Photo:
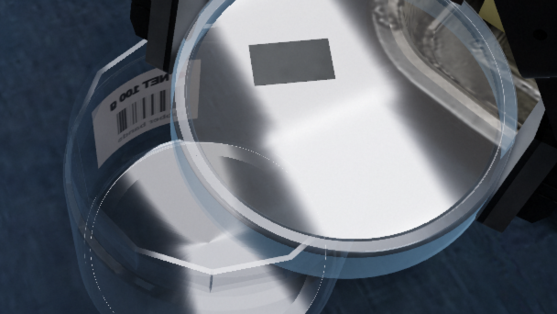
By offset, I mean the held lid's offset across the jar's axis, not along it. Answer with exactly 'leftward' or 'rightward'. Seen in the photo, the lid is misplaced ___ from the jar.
rightward
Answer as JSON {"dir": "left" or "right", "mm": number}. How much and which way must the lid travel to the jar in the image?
{"dir": "left", "mm": 29}
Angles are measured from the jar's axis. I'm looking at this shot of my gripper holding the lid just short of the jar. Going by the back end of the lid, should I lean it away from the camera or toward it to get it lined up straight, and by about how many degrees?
Away from the camera, 5°
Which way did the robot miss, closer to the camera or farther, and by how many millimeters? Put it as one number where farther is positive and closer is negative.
+6 mm
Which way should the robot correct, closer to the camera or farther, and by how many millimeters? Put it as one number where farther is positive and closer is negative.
-6 mm
